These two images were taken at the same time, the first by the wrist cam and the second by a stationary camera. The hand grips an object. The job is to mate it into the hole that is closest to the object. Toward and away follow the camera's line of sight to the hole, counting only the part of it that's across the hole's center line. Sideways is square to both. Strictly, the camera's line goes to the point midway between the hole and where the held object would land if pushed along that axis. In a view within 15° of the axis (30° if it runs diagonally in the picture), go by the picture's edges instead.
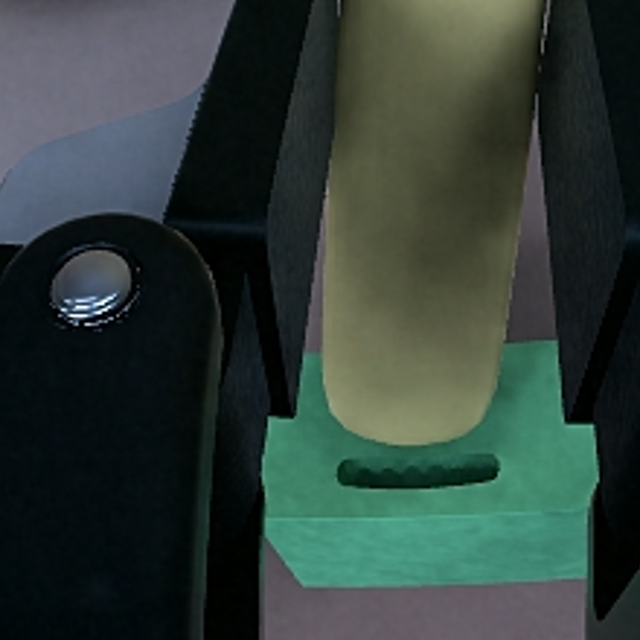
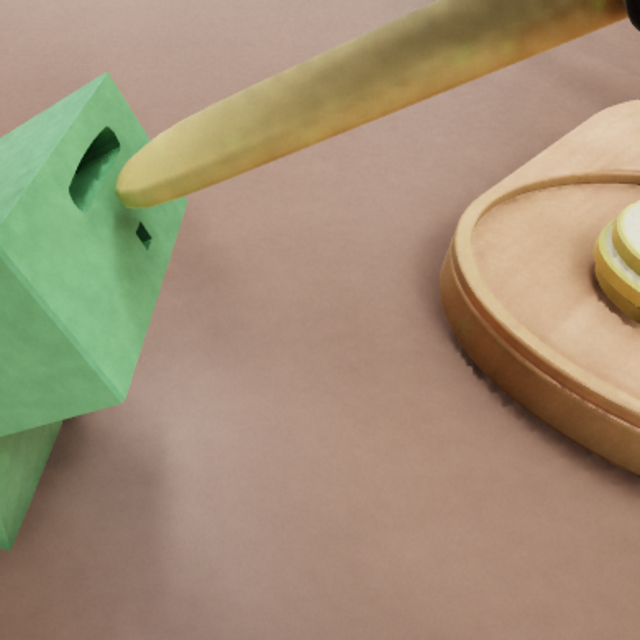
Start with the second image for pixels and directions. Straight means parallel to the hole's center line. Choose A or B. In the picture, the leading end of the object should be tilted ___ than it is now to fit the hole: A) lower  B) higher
A
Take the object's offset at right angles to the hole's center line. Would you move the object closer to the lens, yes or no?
Yes
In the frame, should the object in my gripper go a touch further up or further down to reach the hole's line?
up
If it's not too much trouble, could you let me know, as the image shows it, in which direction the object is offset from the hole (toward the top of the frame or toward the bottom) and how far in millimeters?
Toward the bottom of the frame, 4 mm
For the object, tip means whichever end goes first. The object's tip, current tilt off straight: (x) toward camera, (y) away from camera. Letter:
y
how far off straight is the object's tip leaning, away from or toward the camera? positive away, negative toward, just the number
+11°
